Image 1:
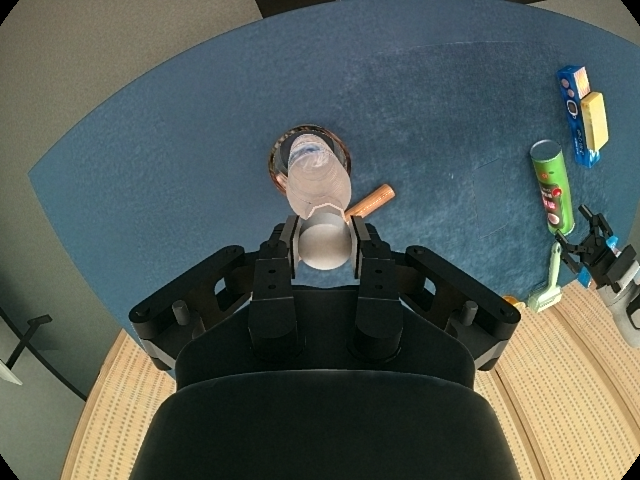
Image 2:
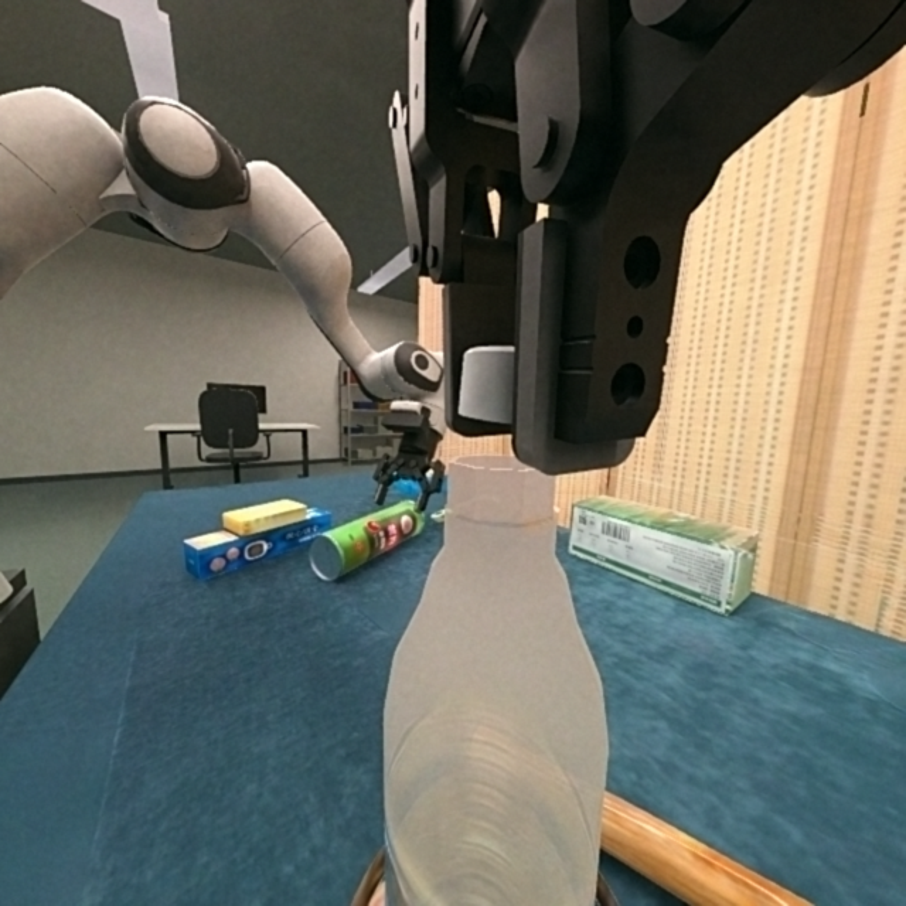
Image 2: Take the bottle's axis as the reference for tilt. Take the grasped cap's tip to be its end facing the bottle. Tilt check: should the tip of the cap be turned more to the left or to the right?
right
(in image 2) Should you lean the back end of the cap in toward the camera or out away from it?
away
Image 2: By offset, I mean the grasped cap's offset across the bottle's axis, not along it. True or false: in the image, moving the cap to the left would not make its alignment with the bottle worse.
True
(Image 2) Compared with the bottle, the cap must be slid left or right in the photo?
Left
